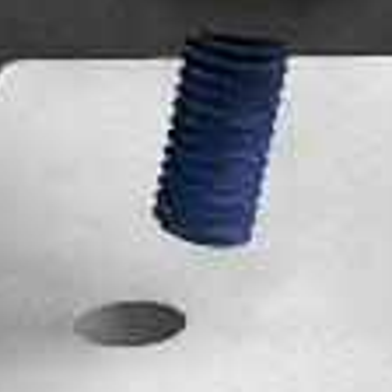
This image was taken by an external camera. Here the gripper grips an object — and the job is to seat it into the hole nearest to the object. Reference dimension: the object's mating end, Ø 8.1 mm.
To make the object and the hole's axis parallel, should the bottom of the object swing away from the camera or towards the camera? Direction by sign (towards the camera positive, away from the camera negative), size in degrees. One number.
2.0

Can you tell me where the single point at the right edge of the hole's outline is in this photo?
(185, 319)

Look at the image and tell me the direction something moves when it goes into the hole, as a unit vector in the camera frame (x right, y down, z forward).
[0.03, 0.90, 0.43]

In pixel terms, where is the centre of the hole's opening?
(129, 322)

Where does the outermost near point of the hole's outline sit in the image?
(129, 345)

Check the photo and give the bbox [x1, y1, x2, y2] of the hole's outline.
[74, 300, 185, 345]

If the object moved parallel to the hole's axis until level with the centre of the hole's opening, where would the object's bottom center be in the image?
(205, 319)

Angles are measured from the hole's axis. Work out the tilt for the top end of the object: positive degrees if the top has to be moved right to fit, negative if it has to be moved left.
-12.6°

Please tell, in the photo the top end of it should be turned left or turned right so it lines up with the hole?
left

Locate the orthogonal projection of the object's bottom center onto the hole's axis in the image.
(124, 228)

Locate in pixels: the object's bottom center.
(201, 226)

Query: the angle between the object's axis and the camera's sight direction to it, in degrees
67.4°

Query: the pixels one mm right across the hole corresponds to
12.3
